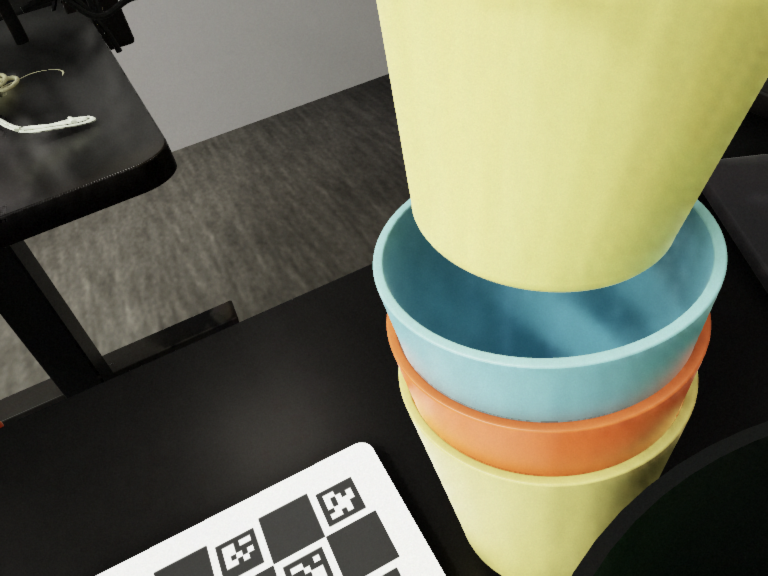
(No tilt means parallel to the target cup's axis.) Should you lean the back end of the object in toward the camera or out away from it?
away
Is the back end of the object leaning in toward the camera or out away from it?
toward
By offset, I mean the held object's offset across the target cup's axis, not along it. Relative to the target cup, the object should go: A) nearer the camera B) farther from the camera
A
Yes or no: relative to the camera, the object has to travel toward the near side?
Yes
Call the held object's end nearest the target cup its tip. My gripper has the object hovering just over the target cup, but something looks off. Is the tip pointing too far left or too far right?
Too far left.
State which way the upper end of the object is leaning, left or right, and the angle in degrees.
Right, 8.0 degrees
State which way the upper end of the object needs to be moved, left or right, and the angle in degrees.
Left, 8.0 degrees
